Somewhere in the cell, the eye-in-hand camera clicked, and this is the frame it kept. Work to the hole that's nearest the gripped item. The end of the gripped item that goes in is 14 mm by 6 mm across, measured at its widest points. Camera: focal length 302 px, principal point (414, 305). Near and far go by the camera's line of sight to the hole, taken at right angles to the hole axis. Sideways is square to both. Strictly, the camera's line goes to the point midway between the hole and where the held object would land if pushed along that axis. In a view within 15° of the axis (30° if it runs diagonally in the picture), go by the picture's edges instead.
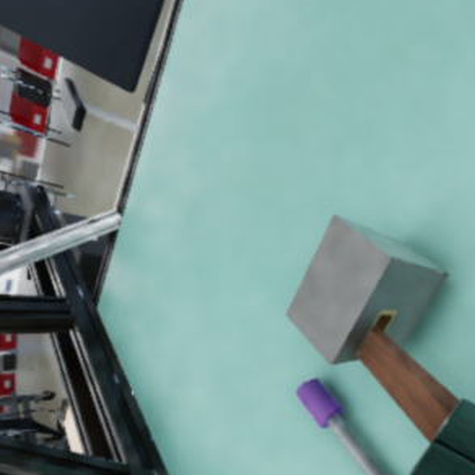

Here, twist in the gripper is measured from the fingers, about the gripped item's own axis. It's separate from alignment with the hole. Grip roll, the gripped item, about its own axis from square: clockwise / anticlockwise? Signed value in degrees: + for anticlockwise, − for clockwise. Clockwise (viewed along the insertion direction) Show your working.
Across its leading end, its midline runs from (361, 357) to (373, 326)
Square in the fingers, that would run from (358, 357) to (375, 325)
So it's rolled about 11° anticlockwise
Answer: 11
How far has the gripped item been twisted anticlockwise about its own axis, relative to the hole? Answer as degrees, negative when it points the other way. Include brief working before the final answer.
Across its leading end, its midline runs from (361, 357) to (373, 326)
Matched to the hole, that would run from (357, 358) to (376, 325)
So it's rolled about 14° anticlockwise
Answer: 14
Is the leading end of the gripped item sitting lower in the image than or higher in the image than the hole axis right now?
lower
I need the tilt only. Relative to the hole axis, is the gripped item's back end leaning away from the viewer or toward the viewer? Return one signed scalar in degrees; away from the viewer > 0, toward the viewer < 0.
-1
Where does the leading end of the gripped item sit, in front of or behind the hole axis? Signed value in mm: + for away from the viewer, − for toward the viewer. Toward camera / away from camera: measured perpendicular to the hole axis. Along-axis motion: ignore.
-3.7
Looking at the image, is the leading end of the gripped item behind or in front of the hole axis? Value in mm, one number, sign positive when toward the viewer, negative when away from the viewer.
3.7
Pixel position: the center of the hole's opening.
(376, 332)
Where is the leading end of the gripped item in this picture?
(366, 342)
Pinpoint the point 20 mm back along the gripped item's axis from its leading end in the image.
(406, 382)
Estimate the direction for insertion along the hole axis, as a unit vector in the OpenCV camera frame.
[-0.70, -0.57, 0.43]
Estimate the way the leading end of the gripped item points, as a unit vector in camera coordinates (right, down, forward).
[-0.69, -0.57, 0.45]
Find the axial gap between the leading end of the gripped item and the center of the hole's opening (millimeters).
1.8
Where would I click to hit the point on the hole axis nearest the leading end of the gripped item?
(379, 335)
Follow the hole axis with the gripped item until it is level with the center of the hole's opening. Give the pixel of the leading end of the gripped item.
(363, 339)
